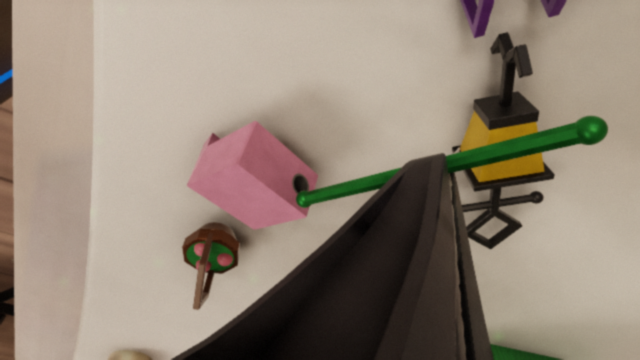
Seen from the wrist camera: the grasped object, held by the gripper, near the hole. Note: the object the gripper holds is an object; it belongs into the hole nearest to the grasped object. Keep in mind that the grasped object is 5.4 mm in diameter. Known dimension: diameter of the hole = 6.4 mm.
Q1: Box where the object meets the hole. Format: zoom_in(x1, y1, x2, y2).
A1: zoom_in(260, 150, 390, 280)
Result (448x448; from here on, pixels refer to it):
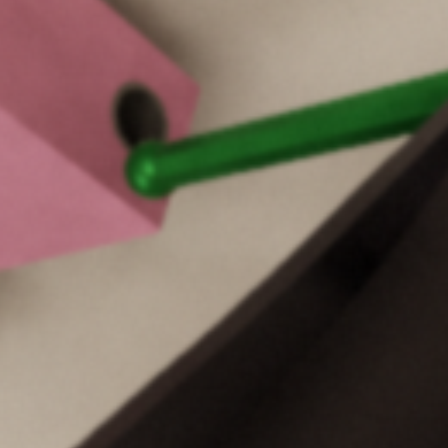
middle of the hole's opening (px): [140, 120]
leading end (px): [132, 174]
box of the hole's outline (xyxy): [116, 88, 163, 152]
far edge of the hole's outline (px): [161, 114]
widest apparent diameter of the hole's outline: 66 px
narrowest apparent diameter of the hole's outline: 44 px
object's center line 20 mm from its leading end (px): [307, 132]
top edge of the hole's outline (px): [131, 89]
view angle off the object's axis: 47 degrees
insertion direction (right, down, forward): [-0.74, 0.23, 0.63]
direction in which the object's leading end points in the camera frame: [-0.75, 0.21, 0.63]
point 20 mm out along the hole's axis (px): [302, 69]
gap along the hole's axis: 3.8 mm
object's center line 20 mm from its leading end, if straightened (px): [305, 126]
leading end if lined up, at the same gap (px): [168, 111]
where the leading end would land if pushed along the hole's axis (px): [103, 182]
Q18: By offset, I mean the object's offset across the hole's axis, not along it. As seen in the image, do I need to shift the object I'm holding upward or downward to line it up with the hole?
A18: upward
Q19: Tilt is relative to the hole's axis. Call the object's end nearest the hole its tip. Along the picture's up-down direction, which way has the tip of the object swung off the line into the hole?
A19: Upward
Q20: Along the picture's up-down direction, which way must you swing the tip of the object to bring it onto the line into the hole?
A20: Downward
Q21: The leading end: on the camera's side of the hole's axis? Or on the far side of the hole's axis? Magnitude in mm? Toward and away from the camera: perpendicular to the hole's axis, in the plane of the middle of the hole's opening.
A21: 7.3 mm to the camera's side
